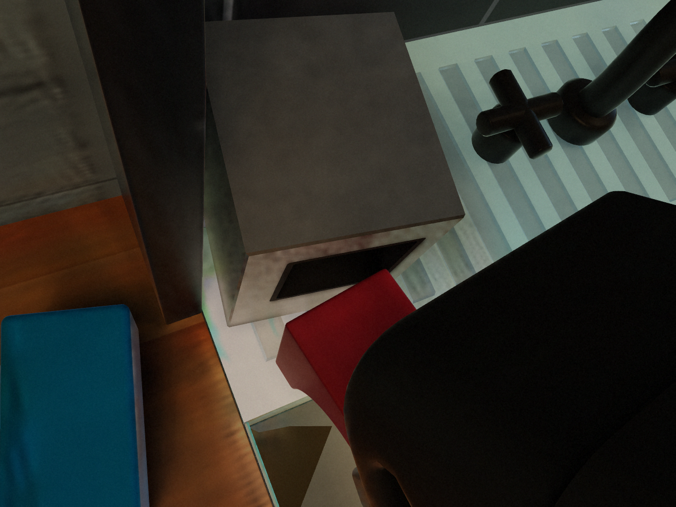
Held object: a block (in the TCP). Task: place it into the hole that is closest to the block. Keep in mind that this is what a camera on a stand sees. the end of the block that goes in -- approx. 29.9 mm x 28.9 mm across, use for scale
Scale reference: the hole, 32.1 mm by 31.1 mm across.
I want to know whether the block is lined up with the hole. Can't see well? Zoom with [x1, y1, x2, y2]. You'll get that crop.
[220, 160, 510, 450]
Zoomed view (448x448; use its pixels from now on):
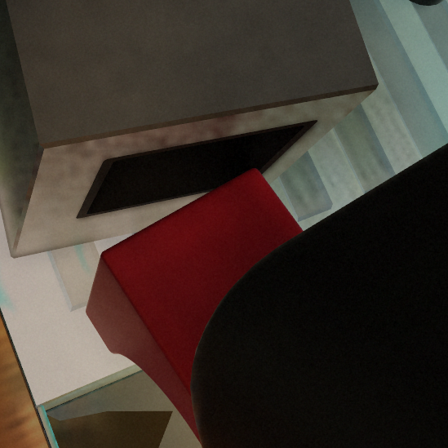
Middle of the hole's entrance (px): (189, 172)
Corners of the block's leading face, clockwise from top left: (99, 251), (256, 163), (218, 232), (83, 311)
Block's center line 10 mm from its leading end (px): (199, 289)
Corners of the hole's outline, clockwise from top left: (113, 161), (305, 124), (247, 181), (85, 214)
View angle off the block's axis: 77°
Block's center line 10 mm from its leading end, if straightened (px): (181, 298)
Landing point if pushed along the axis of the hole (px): (151, 185)
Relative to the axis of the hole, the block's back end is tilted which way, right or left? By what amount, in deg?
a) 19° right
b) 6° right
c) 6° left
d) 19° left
a
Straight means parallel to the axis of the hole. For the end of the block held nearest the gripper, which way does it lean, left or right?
right
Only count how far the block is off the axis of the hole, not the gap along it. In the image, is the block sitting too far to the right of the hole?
No
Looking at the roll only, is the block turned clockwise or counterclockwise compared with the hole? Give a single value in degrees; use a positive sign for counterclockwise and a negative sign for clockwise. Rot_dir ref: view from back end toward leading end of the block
-1
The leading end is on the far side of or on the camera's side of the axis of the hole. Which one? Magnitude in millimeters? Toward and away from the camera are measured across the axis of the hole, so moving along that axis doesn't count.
Far side, 1.3 mm
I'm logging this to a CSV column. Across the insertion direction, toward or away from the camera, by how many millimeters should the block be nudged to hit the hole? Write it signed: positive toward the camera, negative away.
1.3
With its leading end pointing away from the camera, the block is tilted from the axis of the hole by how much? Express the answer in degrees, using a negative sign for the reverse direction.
+4
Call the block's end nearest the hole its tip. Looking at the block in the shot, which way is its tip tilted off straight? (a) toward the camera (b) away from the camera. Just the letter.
b
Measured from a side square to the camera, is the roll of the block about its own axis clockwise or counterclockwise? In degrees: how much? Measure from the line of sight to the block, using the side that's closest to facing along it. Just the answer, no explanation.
Clockwise, 20°
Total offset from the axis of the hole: 7.0 mm
